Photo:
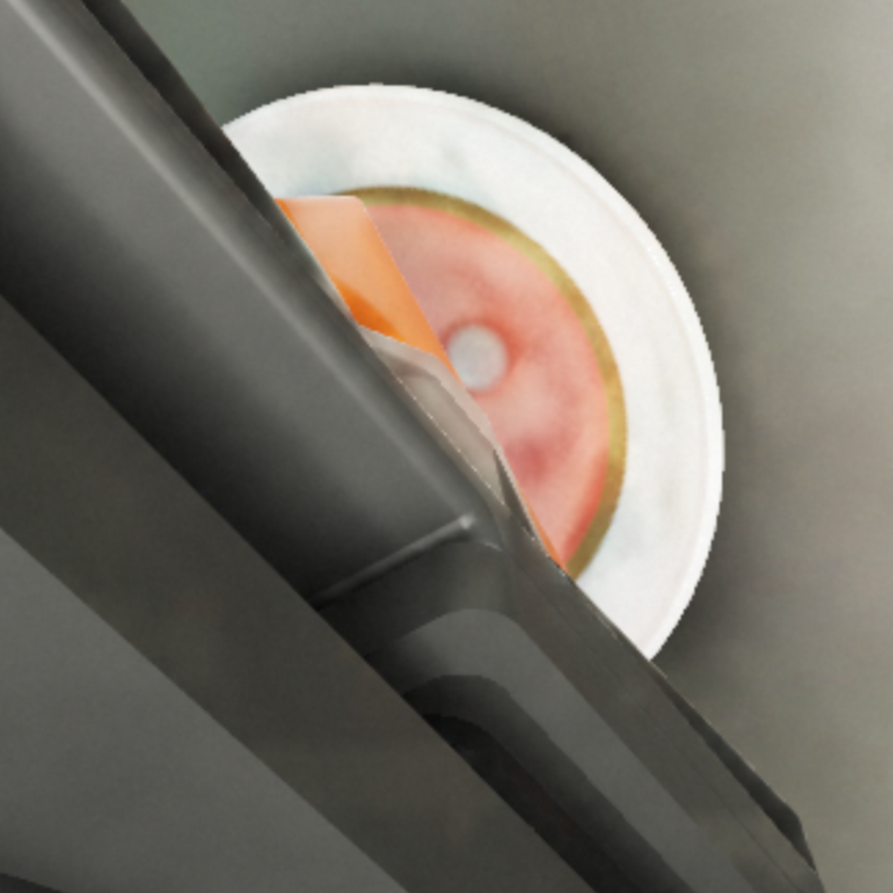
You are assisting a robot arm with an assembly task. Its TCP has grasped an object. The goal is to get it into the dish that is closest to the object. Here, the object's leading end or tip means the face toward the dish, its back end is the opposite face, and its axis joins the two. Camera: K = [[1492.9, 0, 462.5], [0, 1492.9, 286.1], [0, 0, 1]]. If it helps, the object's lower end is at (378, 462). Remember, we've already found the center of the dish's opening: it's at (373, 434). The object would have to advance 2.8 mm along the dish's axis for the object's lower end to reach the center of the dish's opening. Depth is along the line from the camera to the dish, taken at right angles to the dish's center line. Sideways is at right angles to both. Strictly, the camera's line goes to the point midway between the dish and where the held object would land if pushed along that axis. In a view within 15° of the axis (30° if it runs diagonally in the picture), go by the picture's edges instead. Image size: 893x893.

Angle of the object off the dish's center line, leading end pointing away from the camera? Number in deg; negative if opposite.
+6
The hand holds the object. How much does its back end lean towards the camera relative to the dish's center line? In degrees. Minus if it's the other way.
+6
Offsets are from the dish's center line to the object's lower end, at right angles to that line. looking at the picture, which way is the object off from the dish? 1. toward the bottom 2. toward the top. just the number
1
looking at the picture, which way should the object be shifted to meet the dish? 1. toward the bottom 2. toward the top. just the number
2
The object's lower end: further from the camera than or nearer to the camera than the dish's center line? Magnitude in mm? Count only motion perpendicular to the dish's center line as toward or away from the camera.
0 mm
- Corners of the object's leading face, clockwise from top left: (167, 307), (358, 191), (601, 626), (398, 728)
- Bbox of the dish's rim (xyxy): [87, 104, 701, 752]
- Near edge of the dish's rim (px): (655, 272)
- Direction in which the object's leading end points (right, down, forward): [0.23, -0.07, 0.97]
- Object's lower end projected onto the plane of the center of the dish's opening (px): (386, 457)
